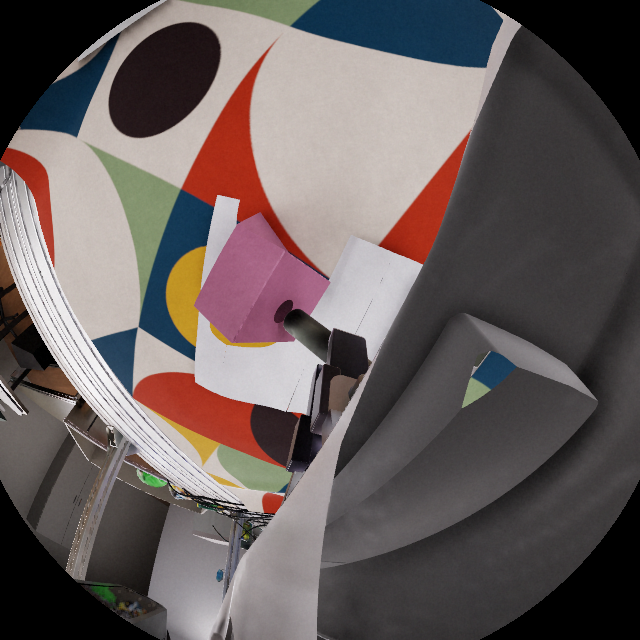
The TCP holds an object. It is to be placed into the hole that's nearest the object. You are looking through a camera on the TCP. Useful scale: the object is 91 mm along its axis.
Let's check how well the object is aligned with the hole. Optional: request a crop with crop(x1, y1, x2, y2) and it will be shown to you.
crop(240, 260, 350, 370)
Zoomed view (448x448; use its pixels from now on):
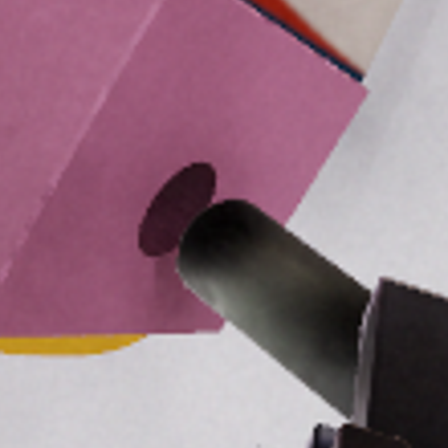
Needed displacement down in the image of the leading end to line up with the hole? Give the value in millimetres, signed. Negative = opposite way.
-0.4
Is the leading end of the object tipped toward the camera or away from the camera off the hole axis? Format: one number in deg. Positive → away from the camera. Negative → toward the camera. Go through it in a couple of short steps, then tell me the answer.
If it were straight, the object would be seen about 65° from end-on
It's seen about 56° from end-on
Its rear end leans 65 - 56 = 9° toward the camera, so its leading end points away from the camera
Final answer: 9
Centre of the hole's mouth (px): [178, 210]
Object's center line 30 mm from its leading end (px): [349, 347]
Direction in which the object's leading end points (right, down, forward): [-0.71, -0.52, 0.47]
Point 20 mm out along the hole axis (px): [282, 285]
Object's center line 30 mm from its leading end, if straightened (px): [363, 347]
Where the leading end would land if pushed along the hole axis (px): [181, 215]
